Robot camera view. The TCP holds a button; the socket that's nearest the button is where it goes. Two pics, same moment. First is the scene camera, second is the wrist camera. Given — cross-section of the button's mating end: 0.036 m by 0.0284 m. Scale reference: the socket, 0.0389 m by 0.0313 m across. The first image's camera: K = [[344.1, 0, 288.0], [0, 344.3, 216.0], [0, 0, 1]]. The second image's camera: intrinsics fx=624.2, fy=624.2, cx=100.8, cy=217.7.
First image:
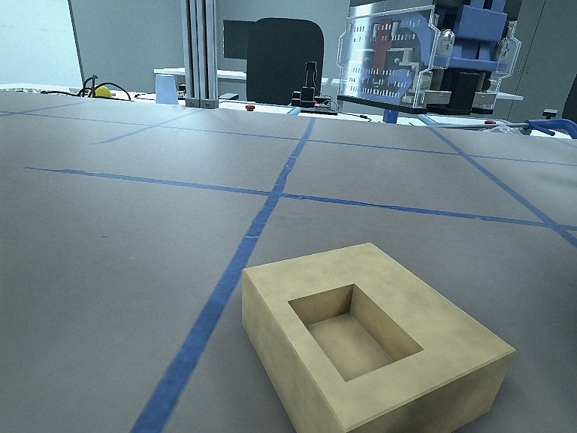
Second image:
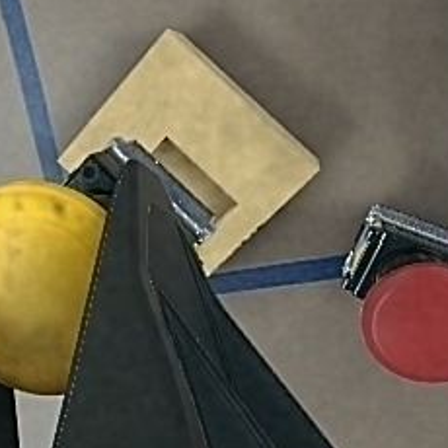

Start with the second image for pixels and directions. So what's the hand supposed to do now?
Shift the button 4.3 mm to the left and 9.6 mm toward the bottom of the picture. Then slide it straight in.
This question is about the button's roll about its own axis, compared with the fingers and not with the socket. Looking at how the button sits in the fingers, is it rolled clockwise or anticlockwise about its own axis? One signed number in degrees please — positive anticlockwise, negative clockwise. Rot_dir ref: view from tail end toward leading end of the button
24.7
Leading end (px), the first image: [409, 107]
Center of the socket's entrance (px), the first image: [350, 323]
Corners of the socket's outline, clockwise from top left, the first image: [287, 301], [354, 283], [424, 349], [345, 382]
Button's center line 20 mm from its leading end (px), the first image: [424, 26]
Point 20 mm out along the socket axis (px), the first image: [359, 276]
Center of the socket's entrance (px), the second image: [175, 197]
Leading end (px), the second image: [142, 212]
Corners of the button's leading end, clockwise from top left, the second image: [131, 135], [220, 219], [152, 286], [70, 205]
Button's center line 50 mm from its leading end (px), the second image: [83, 255]
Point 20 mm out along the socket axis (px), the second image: [165, 207]
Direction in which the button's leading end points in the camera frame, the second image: [0.31, -0.19, 0.93]
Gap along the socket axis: 73.3 mm
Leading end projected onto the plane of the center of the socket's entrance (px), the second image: [186, 174]
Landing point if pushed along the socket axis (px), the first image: [368, 311]
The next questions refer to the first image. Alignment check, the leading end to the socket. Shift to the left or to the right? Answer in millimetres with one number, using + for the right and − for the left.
-5.2
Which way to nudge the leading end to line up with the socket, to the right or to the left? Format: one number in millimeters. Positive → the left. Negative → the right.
5.2
